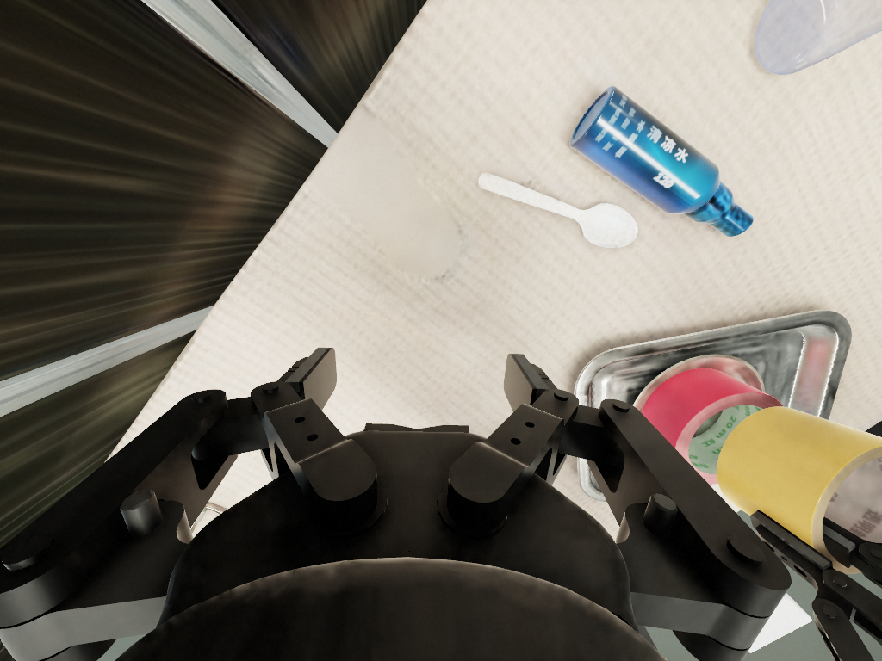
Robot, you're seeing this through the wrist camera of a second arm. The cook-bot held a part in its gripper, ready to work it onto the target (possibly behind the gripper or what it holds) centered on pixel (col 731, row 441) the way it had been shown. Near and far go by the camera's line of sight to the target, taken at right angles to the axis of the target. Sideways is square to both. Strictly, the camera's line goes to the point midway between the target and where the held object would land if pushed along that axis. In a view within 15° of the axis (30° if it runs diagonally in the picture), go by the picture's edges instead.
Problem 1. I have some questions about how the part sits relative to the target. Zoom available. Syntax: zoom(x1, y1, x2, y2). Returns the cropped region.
zoom(572, 330, 882, 640)
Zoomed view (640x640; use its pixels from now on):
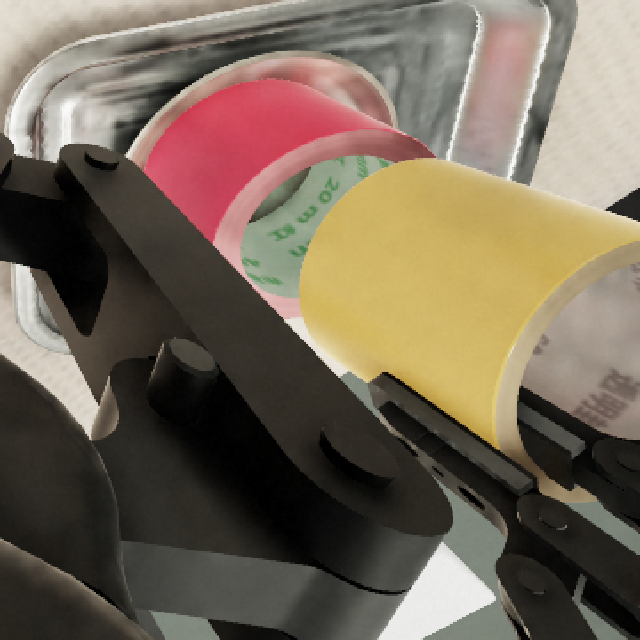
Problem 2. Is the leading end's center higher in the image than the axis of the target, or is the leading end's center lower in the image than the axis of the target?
Higher
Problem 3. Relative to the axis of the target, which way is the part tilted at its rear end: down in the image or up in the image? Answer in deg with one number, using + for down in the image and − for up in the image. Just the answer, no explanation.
-11
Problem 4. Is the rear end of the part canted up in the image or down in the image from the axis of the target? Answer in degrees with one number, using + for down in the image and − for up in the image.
-11
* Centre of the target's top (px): (328, 230)
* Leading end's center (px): (401, 266)
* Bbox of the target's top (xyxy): [212, 129, 448, 319]
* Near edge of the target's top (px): (252, 178)
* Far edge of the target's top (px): (399, 278)
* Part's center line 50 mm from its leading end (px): (592, 359)
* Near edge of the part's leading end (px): (325, 215)
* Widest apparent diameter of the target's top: 250 px
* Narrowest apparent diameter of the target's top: 167 px
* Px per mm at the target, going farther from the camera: 1.7
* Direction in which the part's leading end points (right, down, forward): [-0.12, -0.15, 0.98]
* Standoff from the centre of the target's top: 0.026 m
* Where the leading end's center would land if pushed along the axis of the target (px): (337, 223)
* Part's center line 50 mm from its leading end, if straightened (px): (571, 382)
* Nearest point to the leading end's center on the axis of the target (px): (391, 274)
